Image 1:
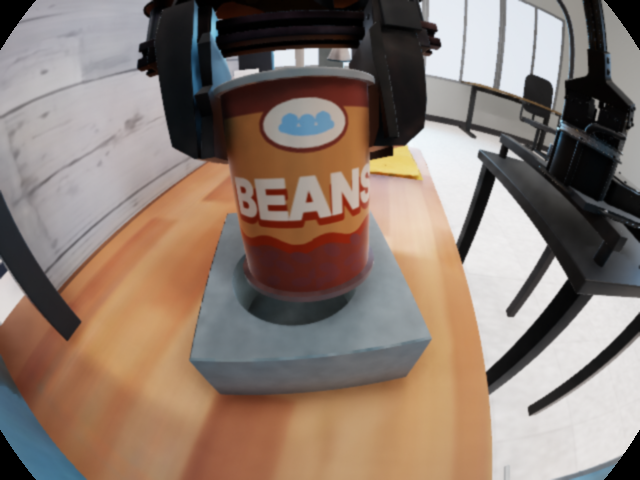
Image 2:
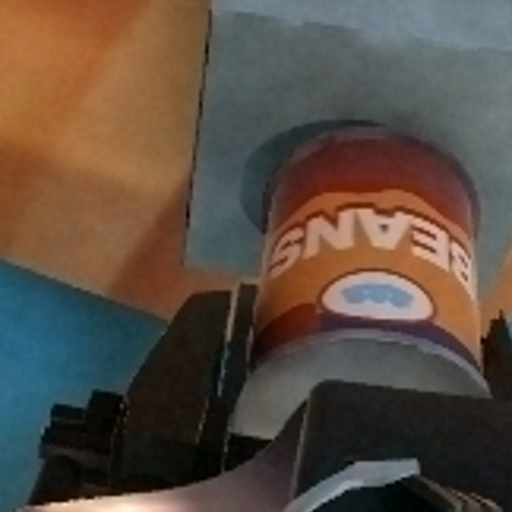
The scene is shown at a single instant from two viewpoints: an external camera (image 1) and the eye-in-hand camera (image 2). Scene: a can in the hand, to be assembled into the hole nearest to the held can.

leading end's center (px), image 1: (308, 259)
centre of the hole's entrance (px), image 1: (294, 272)
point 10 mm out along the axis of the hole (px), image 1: (292, 250)
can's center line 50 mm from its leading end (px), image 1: (295, 108)
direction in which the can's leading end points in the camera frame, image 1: [0.06, 0.89, 0.46]
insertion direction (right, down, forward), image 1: [0.00, 0.79, 0.61]
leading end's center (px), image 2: (370, 214)
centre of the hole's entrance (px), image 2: (346, 195)
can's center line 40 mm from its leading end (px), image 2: (365, 354)
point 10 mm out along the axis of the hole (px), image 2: (345, 232)
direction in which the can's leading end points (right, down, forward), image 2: [0.09, -0.50, 0.86]
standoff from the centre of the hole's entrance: 5 mm
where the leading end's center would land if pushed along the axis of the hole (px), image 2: (371, 196)
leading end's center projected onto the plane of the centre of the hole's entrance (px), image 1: (308, 269)
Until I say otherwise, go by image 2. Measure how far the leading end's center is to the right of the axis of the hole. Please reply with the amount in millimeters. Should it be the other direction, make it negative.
5
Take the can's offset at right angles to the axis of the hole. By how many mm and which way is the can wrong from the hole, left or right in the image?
5 mm right
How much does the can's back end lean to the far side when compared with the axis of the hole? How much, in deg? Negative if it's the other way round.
-10.9
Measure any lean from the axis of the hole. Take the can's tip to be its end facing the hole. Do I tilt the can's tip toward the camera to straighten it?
Yes.
